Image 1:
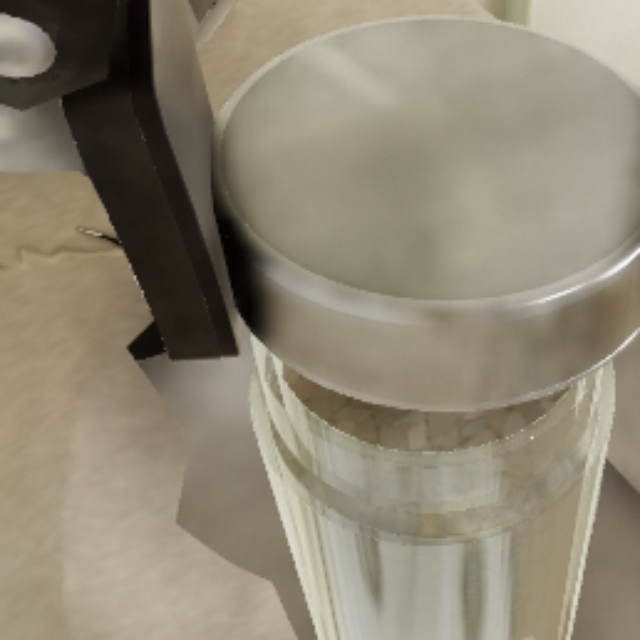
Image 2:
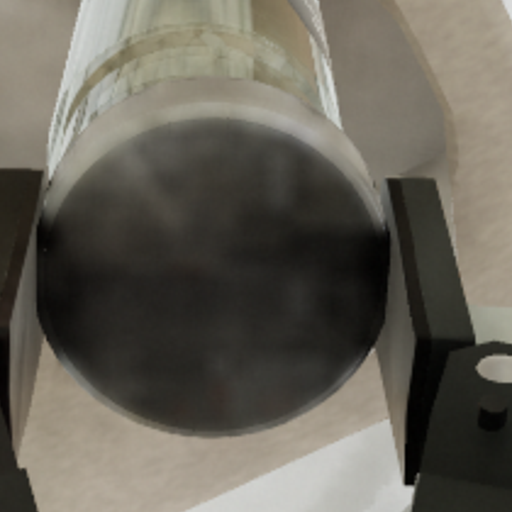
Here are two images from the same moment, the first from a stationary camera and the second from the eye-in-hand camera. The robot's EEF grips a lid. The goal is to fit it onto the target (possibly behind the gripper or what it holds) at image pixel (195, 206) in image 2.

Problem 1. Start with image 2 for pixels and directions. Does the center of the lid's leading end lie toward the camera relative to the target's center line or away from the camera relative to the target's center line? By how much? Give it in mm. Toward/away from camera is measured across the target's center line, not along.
Toward, 0.4 mm
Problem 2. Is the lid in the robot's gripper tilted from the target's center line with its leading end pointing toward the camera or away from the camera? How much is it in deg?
Away, 7°
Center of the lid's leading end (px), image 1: (450, 246)
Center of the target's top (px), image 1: (432, 311)
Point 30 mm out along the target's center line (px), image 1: (422, 106)
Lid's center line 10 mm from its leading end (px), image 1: (447, 168)
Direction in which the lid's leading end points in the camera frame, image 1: [-0.08, 0.61, 0.78]
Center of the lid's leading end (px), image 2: (211, 240)
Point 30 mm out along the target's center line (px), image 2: (192, 325)
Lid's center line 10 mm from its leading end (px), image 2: (212, 270)
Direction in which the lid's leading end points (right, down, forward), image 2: [-0.03, -0.31, 0.95]
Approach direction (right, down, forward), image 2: [-0.02, -0.43, 0.90]
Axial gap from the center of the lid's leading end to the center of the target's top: 10.2 mm
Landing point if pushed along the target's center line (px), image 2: (212, 204)
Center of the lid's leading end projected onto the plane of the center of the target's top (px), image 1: (452, 306)
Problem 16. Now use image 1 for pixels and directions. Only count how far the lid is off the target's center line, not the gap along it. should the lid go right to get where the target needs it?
no
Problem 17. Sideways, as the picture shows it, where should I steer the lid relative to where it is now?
Further left
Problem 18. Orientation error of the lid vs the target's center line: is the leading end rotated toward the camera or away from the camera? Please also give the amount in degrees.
Toward, 7°
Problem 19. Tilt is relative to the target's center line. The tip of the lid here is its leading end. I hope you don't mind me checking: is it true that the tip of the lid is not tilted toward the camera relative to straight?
No
